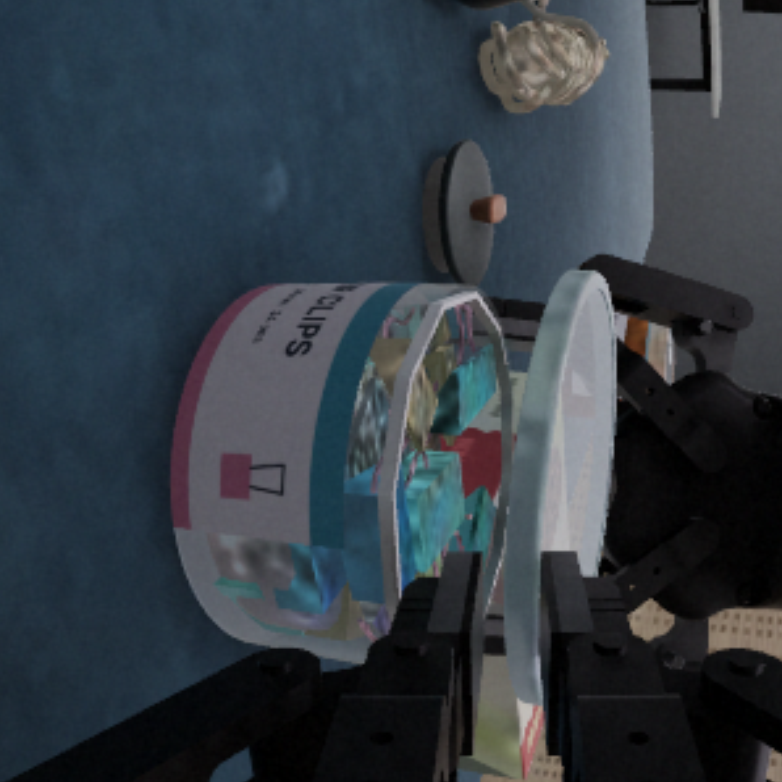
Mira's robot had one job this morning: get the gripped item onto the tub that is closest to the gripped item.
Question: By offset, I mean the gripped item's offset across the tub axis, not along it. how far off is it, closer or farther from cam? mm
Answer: closer, 5.3 mm
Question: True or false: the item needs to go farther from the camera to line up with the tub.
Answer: True
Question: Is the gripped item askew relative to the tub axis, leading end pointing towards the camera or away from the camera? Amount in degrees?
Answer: 1° towards
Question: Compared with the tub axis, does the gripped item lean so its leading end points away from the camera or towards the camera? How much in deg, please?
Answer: 1° towards
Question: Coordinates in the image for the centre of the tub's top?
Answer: (466, 482)
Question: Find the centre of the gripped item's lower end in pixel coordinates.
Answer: (559, 487)
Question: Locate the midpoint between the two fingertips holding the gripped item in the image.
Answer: (511, 614)
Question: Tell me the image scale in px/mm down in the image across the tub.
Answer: 4.0
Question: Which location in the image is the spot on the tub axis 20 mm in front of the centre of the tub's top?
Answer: (544, 489)
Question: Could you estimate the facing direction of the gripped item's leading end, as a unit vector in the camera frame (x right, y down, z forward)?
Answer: [-0.96, -0.13, 0.27]
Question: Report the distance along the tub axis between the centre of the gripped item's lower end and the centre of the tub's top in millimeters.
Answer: 24.8 mm
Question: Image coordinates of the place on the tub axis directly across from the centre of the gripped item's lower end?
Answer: (563, 490)
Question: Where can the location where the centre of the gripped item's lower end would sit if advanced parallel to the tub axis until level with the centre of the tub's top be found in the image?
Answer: (460, 479)
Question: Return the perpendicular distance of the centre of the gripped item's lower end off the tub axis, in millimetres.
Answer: 5.4
